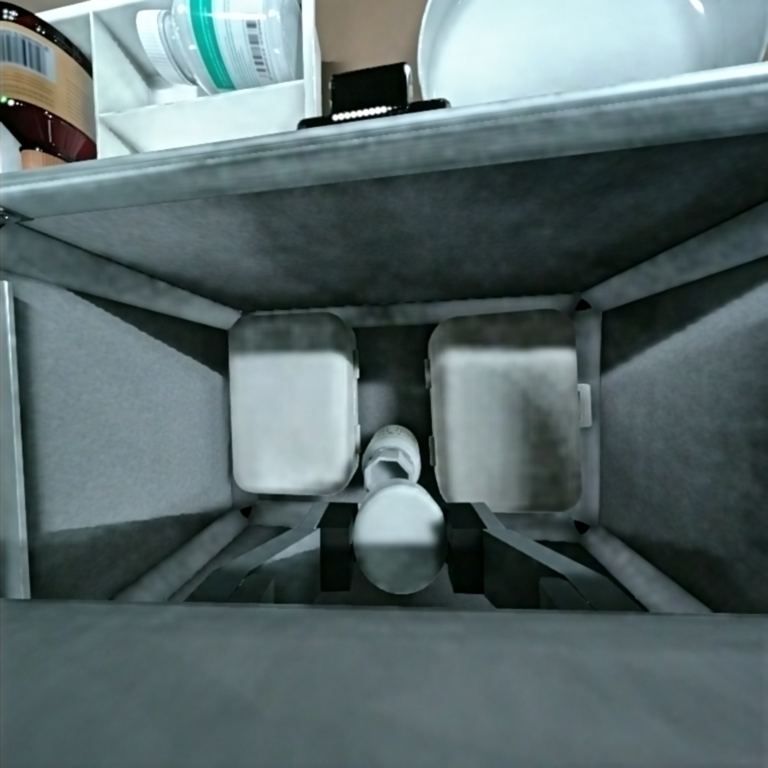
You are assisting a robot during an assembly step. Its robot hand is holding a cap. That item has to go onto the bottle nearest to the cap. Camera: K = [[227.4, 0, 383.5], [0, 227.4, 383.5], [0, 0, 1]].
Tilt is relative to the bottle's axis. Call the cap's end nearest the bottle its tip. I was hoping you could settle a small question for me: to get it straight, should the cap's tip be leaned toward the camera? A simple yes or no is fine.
Yes
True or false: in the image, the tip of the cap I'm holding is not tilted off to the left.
False
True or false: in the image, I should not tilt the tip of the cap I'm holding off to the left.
True
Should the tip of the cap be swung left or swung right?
It should be swung right.
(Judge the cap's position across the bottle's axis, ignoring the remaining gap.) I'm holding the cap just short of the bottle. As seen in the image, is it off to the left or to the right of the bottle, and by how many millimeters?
To the right, 6.5 mm
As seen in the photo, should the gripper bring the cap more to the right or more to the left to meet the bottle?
It should bring it more to the left.
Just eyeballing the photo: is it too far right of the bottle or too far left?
It's too far right.
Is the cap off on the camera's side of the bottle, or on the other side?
the other side
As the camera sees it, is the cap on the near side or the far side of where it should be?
the far side
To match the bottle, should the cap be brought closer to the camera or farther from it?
Closer
